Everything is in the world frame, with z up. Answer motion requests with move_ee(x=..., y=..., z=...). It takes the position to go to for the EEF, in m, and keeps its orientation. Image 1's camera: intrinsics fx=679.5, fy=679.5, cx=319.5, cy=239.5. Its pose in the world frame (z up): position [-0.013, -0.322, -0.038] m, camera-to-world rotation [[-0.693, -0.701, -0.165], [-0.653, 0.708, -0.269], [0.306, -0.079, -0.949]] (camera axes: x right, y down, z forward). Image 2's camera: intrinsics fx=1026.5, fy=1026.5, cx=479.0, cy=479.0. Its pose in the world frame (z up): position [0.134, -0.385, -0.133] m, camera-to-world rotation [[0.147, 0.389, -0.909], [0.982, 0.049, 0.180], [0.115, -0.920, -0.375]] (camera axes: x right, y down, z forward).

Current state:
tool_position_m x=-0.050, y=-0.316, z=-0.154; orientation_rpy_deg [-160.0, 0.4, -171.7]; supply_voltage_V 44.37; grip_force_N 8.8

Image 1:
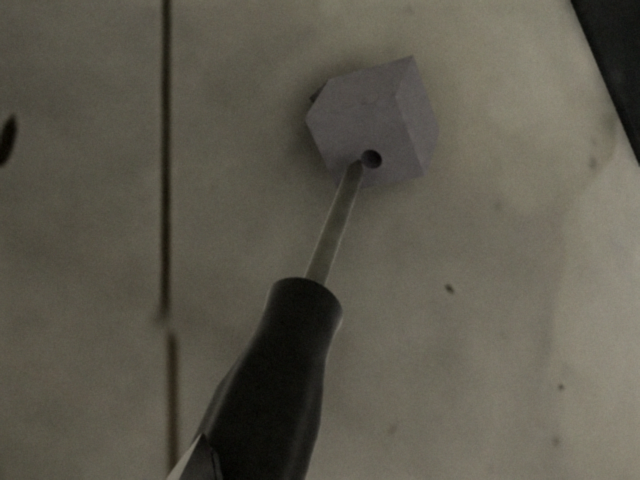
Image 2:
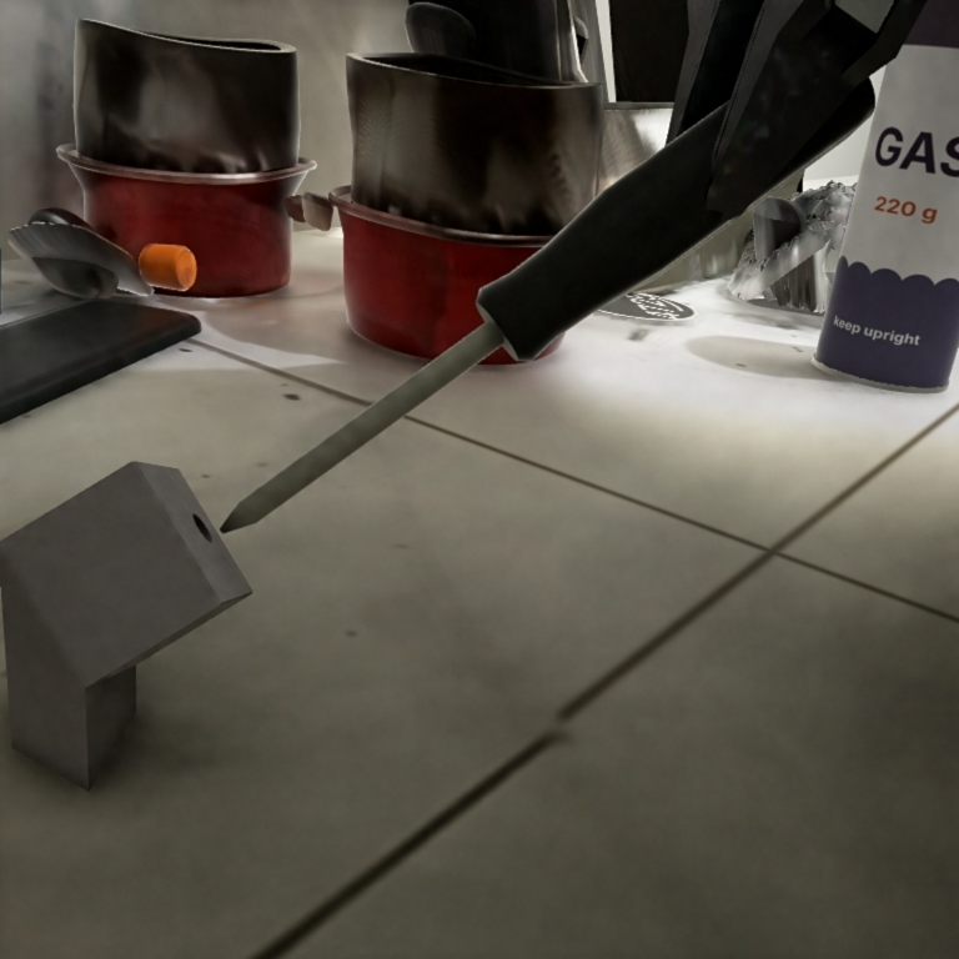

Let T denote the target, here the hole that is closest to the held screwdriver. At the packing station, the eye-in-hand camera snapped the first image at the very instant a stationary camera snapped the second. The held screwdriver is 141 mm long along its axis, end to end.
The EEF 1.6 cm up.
move_ee(x=-0.050, y=-0.316, z=-0.138)
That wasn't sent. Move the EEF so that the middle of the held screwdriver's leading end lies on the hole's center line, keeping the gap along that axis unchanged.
move_ee(x=-0.053, y=-0.317, z=-0.153)
